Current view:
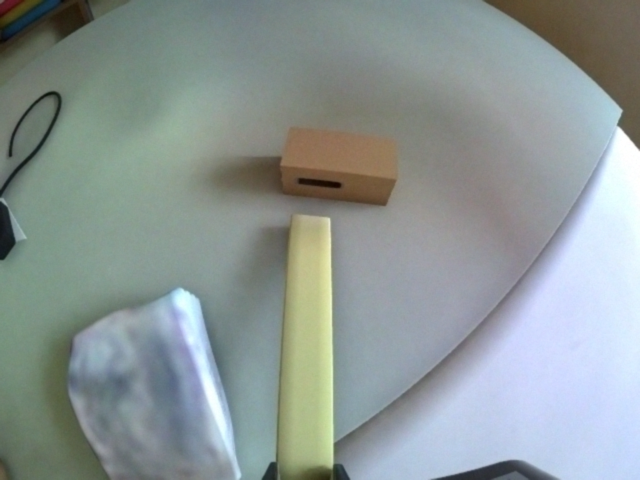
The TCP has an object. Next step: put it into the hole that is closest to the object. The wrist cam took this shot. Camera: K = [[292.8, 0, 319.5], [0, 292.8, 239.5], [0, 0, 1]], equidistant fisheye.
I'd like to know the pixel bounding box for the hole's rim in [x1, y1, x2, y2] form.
[296, 177, 342, 188]

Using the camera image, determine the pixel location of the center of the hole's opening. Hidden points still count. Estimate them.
[319, 183]

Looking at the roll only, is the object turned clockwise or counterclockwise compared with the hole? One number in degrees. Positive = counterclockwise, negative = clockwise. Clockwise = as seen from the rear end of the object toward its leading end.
-5

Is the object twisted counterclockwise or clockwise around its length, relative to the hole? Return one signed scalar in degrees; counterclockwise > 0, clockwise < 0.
-5

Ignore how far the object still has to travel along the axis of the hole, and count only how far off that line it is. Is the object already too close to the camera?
No

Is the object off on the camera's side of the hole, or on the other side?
the other side

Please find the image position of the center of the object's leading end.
[310, 217]

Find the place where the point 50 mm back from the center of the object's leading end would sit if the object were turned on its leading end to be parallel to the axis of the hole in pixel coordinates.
[300, 289]

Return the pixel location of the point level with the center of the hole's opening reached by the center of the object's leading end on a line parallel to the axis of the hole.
[314, 191]

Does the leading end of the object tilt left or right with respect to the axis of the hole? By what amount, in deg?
left, 5°

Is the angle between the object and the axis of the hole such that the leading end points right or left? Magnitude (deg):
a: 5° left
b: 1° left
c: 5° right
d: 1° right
a

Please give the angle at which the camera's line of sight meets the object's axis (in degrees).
48°

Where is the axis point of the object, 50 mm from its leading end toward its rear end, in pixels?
[308, 284]

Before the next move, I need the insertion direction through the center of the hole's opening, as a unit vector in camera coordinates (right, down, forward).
[0.11, -0.89, 0.44]

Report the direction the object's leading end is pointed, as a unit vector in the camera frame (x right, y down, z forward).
[0.00, -0.80, 0.60]

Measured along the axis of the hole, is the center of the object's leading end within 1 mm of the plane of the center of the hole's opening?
no

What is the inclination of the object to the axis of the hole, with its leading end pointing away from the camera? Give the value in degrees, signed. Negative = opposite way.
11
